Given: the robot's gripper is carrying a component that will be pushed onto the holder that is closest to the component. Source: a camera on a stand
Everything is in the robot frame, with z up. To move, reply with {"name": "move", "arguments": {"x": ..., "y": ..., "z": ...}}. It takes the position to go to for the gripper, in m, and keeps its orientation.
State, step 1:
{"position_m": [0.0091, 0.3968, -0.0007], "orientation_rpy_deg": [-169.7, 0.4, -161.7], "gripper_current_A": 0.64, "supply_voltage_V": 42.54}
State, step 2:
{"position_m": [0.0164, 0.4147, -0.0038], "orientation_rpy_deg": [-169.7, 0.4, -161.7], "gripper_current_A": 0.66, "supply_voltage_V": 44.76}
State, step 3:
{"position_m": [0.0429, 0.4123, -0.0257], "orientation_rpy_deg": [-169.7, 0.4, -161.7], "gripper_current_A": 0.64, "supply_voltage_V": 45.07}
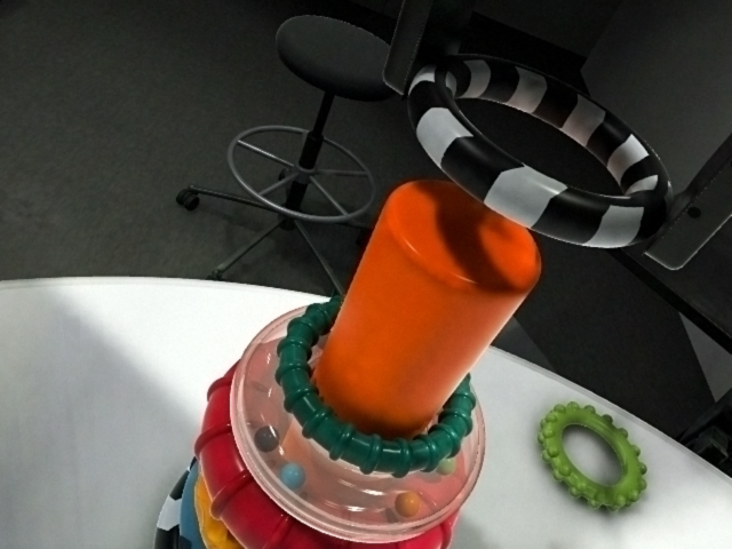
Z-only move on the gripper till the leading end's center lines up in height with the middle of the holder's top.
{"name": "move", "arguments": {"x": 0.0429, "y": 0.4123, "z": -0.0452}}
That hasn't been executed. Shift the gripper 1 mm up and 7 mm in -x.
{"name": "move", "arguments": {"x": 0.0359, "y": 0.4123, "z": -0.0247}}
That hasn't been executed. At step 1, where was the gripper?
[0.0091, 0.3968, -0.0007]
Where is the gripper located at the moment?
[0.0429, 0.4123, -0.0257]
